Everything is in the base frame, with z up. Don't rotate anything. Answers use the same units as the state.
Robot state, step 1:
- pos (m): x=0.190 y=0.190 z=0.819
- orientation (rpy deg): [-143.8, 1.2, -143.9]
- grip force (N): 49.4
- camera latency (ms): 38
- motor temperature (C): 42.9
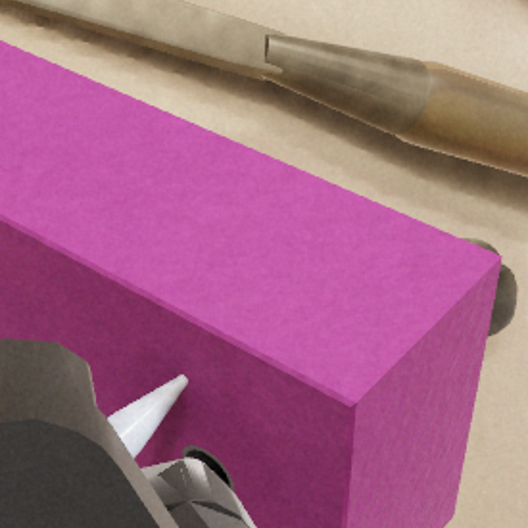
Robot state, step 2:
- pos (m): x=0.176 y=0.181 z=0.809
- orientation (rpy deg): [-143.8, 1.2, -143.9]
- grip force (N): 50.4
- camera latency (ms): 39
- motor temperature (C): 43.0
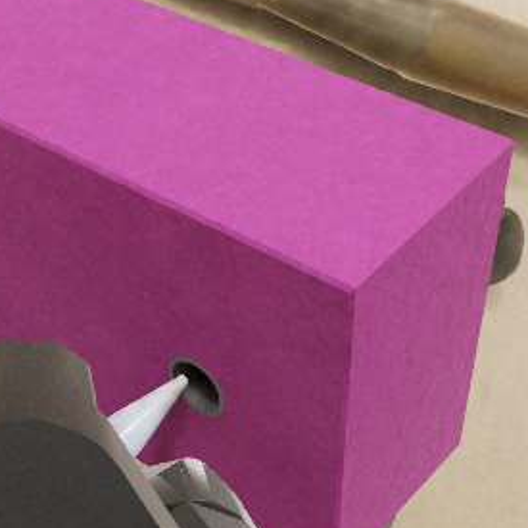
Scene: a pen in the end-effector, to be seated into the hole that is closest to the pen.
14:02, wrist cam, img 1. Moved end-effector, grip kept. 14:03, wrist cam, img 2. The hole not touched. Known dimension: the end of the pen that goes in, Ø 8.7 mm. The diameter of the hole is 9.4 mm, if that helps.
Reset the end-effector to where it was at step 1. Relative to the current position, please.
x=0.014 y=0.009 z=0.010
